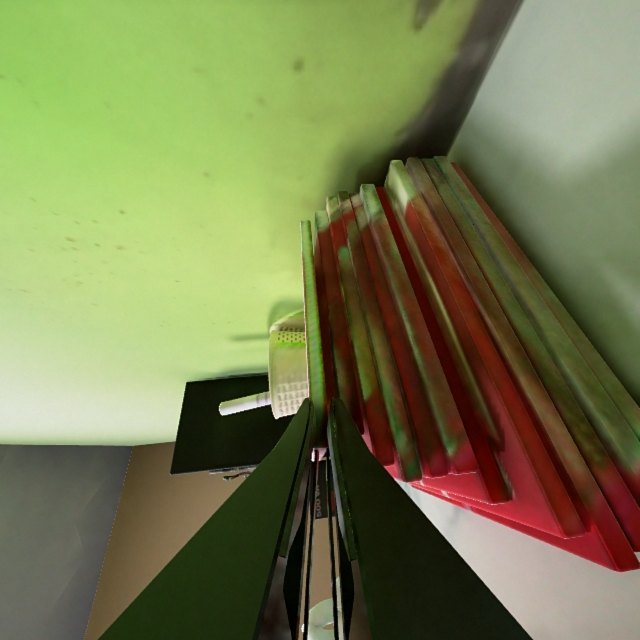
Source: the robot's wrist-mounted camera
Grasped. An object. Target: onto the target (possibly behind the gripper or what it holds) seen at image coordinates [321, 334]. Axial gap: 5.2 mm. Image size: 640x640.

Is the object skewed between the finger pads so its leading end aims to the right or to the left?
Right
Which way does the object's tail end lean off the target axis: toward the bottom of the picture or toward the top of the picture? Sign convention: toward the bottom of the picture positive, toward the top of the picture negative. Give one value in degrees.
-1
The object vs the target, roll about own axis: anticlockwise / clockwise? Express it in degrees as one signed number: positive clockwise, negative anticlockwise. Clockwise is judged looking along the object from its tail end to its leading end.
-6
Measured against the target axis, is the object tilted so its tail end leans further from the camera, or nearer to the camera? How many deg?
Further, 1 degree
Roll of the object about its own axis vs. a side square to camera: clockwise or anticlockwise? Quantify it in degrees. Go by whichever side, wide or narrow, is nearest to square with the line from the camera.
Anticlockwise, 28 degrees
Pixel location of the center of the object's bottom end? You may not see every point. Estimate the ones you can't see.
[315, 344]
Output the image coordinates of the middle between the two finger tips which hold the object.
[320, 411]
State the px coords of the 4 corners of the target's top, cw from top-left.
[314, 209], [344, 437], [327, 440], [312, 296]
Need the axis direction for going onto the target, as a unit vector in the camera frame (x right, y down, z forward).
[0.99, -0.07, 0.08]
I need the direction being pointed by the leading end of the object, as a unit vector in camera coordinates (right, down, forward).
[1.00, -0.05, 0.07]
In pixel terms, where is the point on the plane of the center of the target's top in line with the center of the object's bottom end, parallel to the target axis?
[323, 343]
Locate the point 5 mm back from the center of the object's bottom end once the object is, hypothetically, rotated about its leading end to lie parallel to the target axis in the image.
[308, 344]
